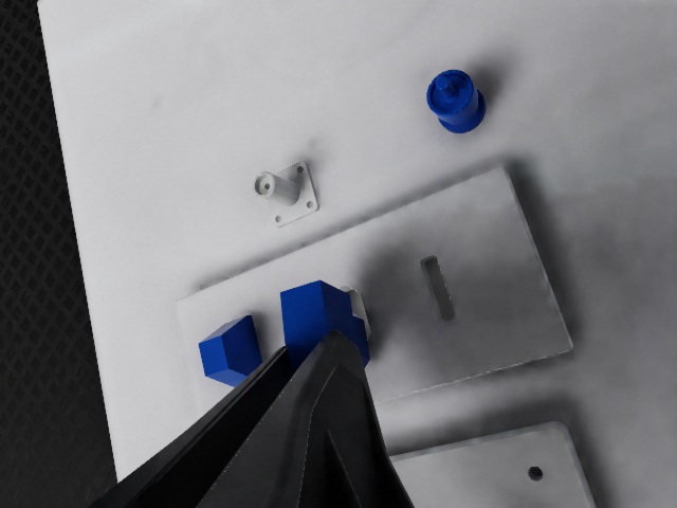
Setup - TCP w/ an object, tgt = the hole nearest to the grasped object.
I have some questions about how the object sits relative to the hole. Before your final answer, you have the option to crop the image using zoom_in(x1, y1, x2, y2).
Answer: zoom_in(260, 250, 440, 430)
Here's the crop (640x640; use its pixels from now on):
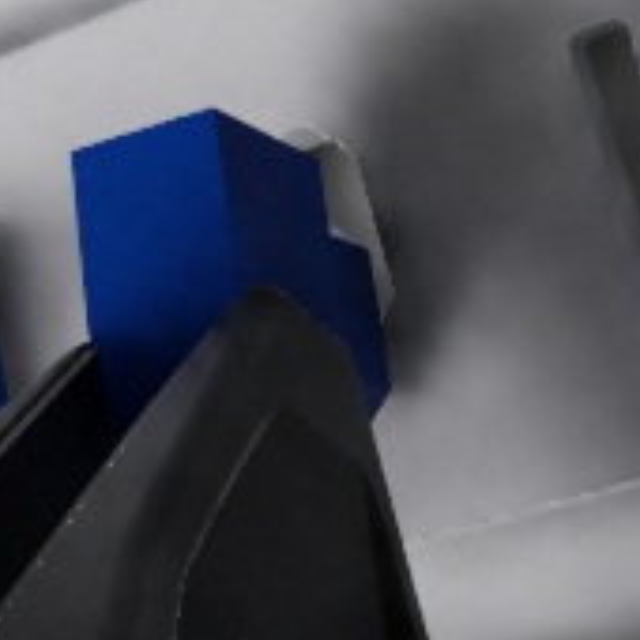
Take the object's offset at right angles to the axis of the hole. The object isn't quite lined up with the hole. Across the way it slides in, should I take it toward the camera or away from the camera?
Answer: away
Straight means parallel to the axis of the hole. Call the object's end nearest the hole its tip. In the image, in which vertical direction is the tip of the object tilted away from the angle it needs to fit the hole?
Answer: Down
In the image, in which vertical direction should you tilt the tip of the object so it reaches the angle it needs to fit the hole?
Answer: Up
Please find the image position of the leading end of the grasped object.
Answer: (332, 331)
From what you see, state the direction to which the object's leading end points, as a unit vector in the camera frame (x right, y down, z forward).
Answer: [0.46, 0.28, 0.84]
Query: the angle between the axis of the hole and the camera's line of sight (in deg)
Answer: 25.1 degrees
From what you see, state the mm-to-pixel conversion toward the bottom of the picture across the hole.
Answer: 12.5
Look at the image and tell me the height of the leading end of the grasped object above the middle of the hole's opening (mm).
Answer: 2 mm
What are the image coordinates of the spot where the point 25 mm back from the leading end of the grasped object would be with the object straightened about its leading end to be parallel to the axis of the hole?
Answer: (177, 352)
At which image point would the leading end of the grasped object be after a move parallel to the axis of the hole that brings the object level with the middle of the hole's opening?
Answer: (345, 329)
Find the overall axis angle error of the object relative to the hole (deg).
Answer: 11.2 degrees
